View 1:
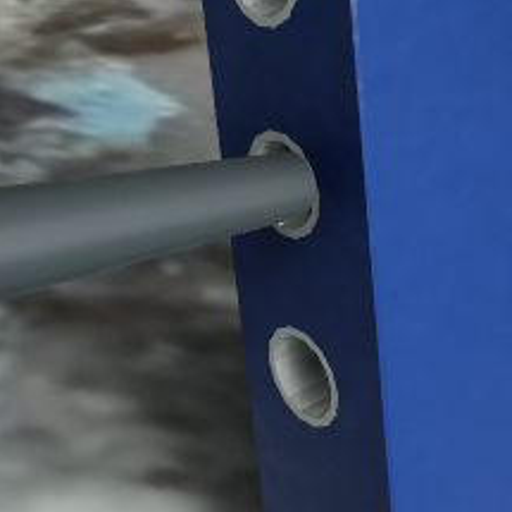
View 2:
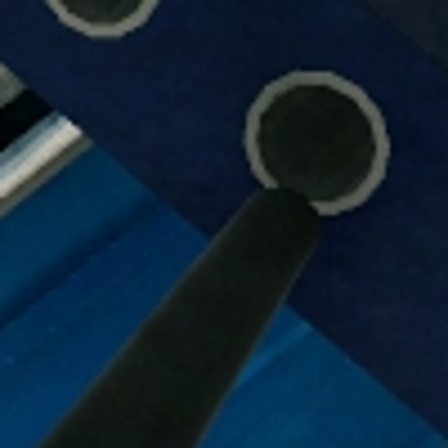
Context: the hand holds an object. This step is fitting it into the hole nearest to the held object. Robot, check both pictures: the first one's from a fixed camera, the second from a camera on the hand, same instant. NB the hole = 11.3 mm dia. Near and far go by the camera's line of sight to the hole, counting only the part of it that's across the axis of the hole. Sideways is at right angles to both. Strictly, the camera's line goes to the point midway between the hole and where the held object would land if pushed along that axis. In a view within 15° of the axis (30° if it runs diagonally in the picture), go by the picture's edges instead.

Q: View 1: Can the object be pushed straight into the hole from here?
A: Not yet. Tilt the object's back end 7.5° toward the bottom of the picture, pivoting on its leading end. Shift the object 6.7 mm further from the camera. Then push it straight in.
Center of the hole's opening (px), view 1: (282, 184)
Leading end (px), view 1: (293, 184)
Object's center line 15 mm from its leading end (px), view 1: (181, 207)
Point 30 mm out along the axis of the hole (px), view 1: (58, 268)
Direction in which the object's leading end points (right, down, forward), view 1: [0.77, -0.13, 0.62]
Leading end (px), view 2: (279, 224)
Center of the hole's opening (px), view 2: (315, 144)
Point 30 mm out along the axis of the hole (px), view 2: (147, 293)
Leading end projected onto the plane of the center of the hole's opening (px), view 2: (295, 209)
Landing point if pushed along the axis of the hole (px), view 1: (314, 176)
